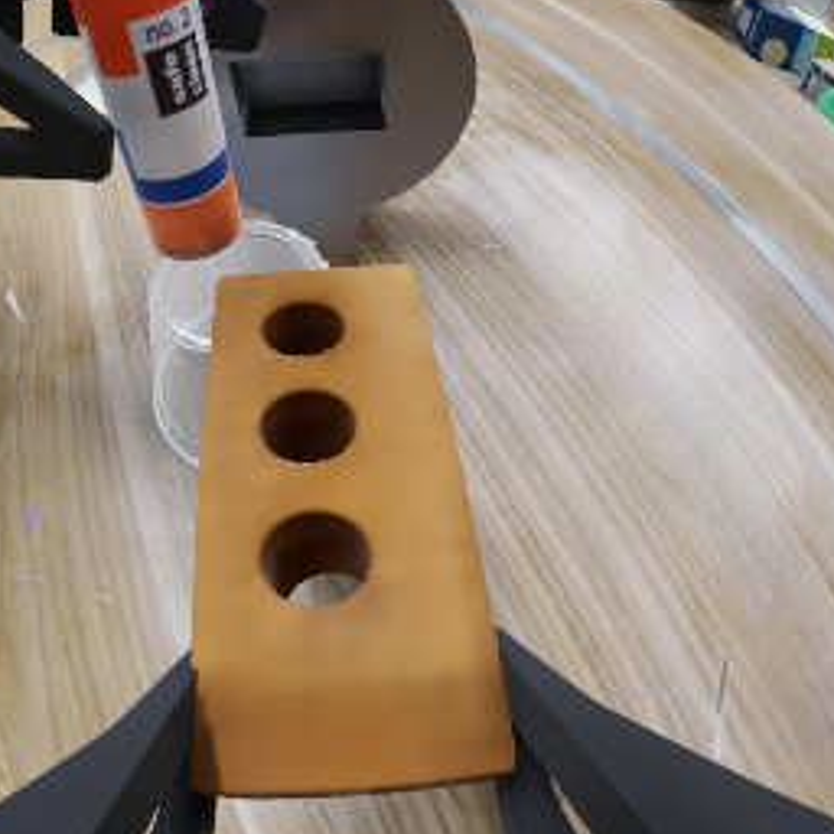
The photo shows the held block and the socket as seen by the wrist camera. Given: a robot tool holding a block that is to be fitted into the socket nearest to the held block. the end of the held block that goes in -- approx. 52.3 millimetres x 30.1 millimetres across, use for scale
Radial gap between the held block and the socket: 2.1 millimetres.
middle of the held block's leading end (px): (320, 310)
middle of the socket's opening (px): (311, 95)
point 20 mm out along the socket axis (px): (312, 122)
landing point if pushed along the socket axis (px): (312, 124)
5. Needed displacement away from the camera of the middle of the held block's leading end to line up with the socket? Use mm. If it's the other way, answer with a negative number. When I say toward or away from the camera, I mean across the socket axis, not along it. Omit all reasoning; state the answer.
-13.2
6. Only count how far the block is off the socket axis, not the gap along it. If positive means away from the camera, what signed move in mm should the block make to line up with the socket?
-13.2 mm
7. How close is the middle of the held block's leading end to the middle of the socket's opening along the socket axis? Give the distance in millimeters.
Unclear at this size: probably 82 to 106 mm. A closer look would settle it.
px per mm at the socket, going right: 2.8
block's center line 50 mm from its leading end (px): (331, 465)
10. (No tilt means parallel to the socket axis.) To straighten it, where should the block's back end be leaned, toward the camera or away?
It should be leaned away from the camera.
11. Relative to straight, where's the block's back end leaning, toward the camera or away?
It's leaning toward the camera.
